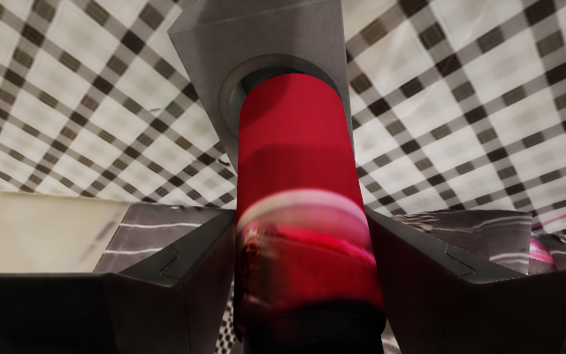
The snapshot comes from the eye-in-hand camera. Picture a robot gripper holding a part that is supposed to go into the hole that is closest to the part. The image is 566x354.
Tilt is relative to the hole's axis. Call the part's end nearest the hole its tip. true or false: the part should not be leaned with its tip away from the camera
true
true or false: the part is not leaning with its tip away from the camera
false
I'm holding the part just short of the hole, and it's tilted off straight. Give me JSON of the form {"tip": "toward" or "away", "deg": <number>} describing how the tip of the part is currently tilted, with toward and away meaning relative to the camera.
{"tip": "away", "deg": 5}
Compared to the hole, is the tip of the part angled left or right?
Left.
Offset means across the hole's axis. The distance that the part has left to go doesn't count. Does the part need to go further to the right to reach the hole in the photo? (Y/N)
N
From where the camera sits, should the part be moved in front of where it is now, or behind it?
behind
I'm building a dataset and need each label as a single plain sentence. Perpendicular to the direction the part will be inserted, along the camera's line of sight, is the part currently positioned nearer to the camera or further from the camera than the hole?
It is positioned nearer to the camera.
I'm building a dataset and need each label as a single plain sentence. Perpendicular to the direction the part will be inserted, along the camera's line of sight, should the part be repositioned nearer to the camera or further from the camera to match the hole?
It should be repositioned further from the camera.
